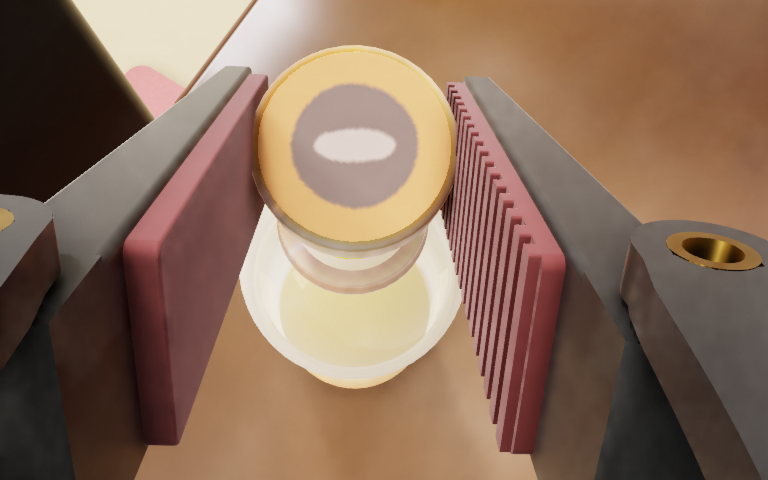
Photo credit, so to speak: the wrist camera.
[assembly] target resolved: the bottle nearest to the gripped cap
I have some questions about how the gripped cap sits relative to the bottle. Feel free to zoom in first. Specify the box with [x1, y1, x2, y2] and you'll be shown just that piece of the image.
[120, 20, 510, 410]
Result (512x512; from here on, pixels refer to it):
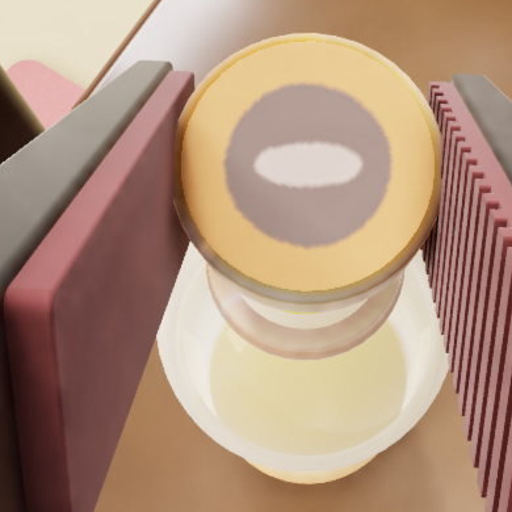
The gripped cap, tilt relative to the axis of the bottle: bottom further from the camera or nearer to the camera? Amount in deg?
further, 9°
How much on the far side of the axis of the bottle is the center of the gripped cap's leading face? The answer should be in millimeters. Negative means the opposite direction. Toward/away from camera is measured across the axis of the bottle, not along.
-1.9
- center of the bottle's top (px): (305, 253)
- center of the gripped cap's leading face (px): (308, 187)
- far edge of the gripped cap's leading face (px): (307, 65)
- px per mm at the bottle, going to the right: 5.9
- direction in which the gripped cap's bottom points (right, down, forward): [-0.04, 0.09, 1.00]
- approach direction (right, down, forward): [-0.04, 0.23, 0.97]
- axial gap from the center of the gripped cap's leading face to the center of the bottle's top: 37.7 mm
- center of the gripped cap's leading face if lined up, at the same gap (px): (304, 174)
